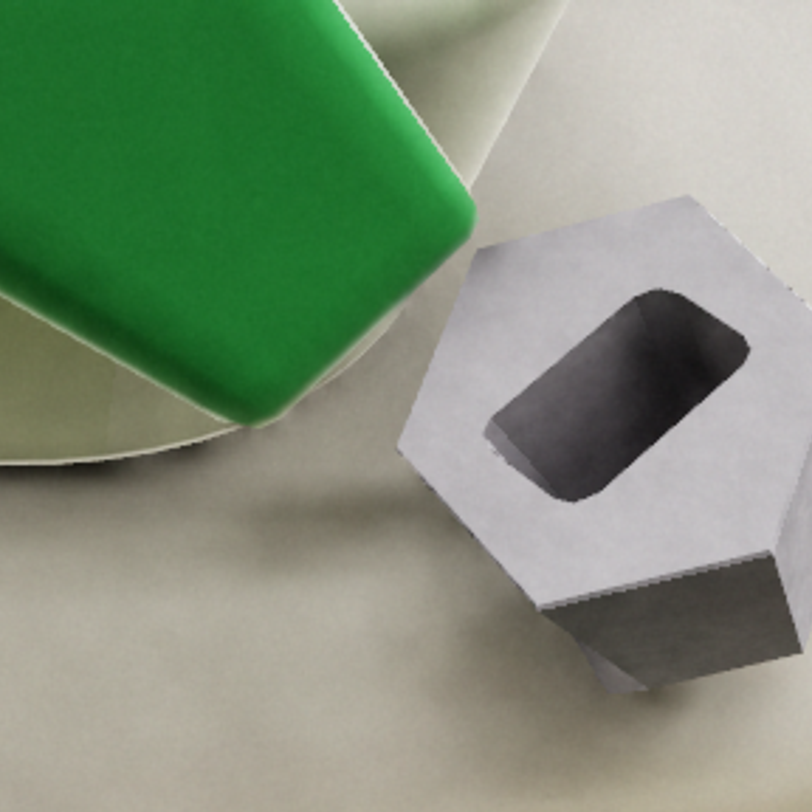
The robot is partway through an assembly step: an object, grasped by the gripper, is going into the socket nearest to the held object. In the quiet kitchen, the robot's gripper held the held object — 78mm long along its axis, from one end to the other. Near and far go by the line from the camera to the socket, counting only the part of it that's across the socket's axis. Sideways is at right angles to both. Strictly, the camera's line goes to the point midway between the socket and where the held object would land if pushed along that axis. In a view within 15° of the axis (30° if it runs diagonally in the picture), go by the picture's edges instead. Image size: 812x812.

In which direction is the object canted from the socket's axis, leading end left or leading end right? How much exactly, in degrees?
right, 4°

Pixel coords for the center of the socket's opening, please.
(615,391)

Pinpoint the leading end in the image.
(330,298)

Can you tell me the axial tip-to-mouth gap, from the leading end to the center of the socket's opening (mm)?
28 mm

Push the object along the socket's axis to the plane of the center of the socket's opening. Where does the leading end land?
(502,473)

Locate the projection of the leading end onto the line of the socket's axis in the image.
(499,179)

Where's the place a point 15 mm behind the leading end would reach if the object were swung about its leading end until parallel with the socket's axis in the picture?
(146,111)

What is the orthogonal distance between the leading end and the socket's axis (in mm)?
14 mm
